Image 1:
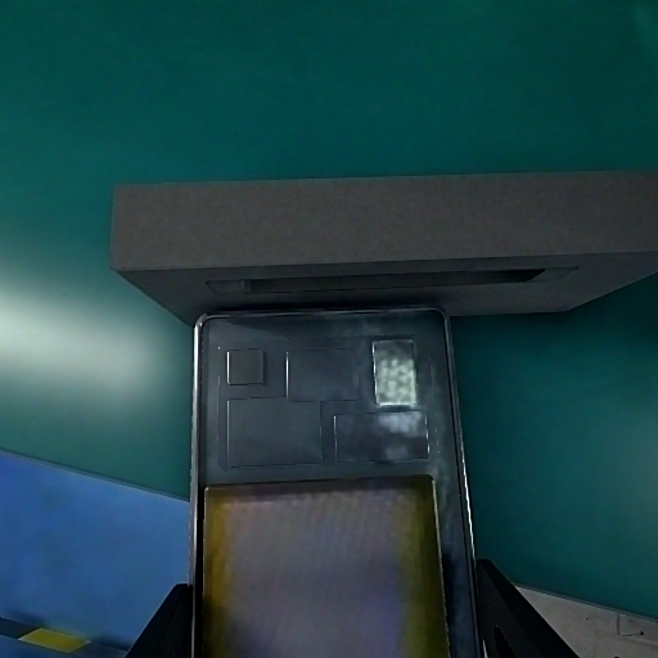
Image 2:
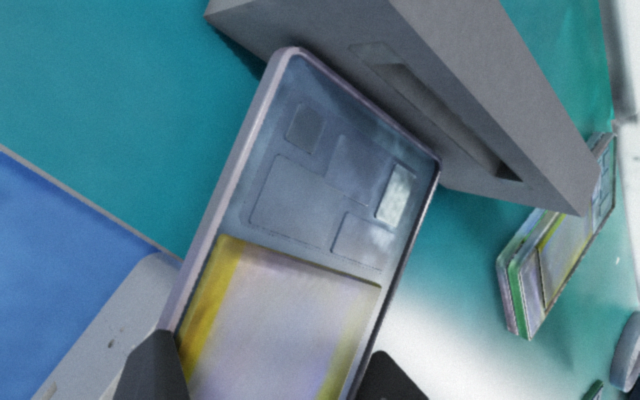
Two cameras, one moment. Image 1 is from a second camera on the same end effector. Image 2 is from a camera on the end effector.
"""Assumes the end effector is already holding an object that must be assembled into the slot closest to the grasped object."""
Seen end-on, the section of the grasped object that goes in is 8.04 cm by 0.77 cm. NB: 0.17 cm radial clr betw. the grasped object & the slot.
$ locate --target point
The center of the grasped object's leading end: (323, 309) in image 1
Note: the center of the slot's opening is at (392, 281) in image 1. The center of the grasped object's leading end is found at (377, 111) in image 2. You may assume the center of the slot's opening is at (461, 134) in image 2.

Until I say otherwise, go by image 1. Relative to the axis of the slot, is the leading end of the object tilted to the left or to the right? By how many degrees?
Right, 1°
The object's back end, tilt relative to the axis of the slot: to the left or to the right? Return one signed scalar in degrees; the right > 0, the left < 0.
-1
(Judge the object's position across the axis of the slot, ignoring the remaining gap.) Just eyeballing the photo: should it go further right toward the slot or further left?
It should go further right.
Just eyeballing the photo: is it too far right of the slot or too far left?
It's too far left.
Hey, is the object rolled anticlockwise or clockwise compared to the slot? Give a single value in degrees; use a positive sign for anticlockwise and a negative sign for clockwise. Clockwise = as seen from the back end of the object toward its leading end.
1
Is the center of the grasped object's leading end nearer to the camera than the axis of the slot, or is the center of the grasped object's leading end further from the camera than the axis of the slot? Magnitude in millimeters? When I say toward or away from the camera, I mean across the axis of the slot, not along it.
Further, 17.1 mm
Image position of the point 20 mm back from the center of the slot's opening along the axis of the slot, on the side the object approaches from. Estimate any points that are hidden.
(398, 351)
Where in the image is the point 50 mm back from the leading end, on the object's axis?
(329, 471)
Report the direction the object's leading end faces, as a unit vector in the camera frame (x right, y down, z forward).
[-0.04, -0.98, 0.21]
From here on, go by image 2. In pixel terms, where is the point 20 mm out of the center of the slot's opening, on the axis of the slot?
(438, 193)
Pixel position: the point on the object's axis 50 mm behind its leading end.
(318, 257)
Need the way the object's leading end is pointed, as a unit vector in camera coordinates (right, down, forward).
[0.38, -0.92, 0.07]
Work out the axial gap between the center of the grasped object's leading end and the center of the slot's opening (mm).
2.4 mm
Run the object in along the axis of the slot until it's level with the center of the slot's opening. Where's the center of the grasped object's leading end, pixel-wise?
(380, 104)
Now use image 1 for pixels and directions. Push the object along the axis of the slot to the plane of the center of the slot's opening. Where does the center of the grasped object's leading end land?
(322, 302)
